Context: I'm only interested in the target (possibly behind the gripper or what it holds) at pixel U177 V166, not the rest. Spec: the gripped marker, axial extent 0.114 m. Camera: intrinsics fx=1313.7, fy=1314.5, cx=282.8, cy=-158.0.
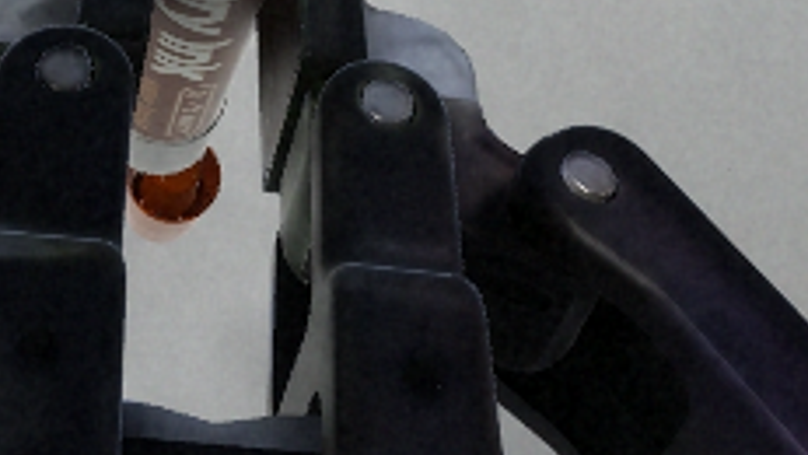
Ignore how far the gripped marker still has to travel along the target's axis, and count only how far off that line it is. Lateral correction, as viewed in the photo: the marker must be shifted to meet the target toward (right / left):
Right
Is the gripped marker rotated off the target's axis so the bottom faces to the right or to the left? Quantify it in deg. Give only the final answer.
0 deg
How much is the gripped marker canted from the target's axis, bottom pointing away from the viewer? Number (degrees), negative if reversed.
1
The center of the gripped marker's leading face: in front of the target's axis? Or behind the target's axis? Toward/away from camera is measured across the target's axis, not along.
in front
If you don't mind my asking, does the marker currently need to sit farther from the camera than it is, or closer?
farther
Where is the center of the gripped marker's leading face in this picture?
x=158, y=120
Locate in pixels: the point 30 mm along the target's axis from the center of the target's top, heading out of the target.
x=197, y=114
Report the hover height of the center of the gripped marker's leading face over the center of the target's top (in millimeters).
32.7 mm
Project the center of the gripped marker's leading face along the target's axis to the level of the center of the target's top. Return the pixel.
x=140, y=176
